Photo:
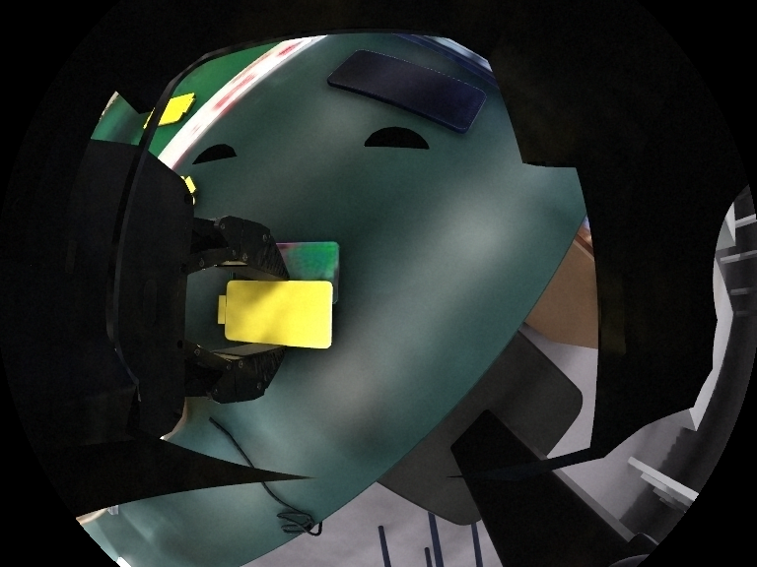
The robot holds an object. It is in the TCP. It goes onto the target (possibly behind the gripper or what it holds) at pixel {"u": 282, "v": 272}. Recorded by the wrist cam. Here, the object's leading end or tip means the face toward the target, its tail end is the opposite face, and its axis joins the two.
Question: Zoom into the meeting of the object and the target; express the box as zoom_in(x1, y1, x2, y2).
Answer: zoom_in(170, 220, 400, 450)
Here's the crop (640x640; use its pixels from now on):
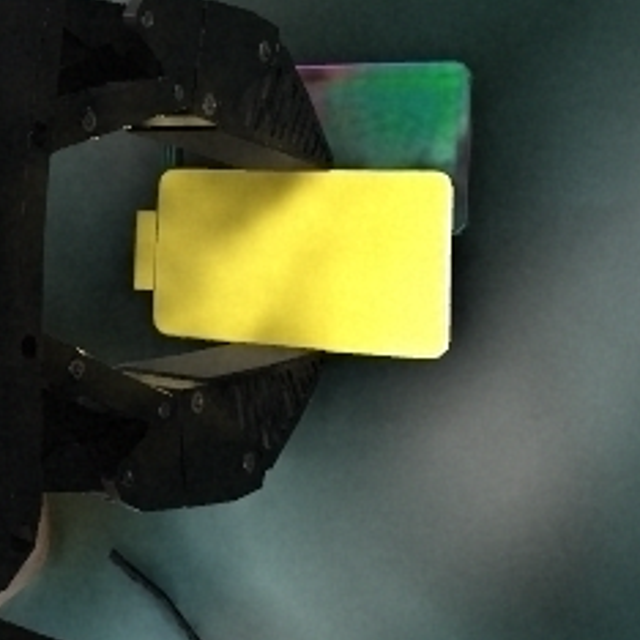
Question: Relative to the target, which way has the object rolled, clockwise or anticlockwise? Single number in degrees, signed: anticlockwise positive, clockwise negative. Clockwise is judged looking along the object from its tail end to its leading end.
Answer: 0
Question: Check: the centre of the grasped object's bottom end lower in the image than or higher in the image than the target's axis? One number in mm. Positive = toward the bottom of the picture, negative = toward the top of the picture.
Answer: 32.8
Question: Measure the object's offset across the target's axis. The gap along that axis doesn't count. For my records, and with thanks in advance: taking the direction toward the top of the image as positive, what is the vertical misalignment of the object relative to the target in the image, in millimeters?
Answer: -32.8 mm
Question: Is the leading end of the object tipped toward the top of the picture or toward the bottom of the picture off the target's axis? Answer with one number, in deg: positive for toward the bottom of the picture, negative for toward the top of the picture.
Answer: 1
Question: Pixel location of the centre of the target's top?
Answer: [313, 147]
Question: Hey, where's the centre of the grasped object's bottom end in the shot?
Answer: [290, 258]
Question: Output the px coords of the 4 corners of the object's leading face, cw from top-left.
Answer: [162, 169], [453, 171], [449, 359], [155, 333]
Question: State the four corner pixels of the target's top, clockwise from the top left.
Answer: [187, 71], [472, 59], [467, 237], [176, 229]
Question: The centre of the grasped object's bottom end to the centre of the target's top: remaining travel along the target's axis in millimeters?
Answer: 5.8 mm
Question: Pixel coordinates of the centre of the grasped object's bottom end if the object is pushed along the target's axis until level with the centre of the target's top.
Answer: [298, 258]
